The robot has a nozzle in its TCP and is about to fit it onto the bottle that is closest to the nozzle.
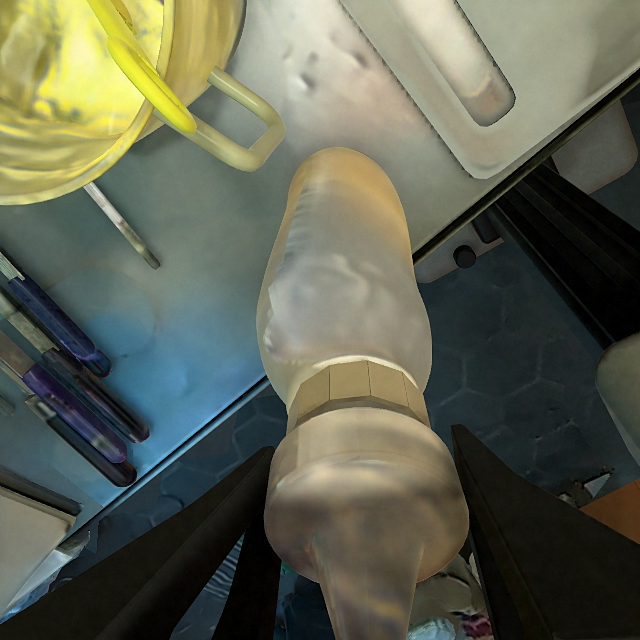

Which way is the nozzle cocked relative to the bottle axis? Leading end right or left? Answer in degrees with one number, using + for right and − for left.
+3.4
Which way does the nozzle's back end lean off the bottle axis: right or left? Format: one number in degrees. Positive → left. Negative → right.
+3.4
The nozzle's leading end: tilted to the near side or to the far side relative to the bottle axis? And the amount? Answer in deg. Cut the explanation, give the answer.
Far side, 0.5 deg
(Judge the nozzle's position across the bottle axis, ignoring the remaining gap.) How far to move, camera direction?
4 mm away from the camera.
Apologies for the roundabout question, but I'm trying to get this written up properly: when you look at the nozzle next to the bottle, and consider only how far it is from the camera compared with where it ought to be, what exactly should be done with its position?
Move it farther from the camera
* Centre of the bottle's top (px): [359, 453]
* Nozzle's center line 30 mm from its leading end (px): [359, 594]
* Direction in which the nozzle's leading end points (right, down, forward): [0.08, -0.51, 0.86]
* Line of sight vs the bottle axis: 46.0 deg
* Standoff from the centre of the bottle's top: 10 mm
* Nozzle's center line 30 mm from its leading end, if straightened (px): [368, 595]
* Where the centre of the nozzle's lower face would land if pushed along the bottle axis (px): [359, 442]
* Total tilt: 3.4 deg
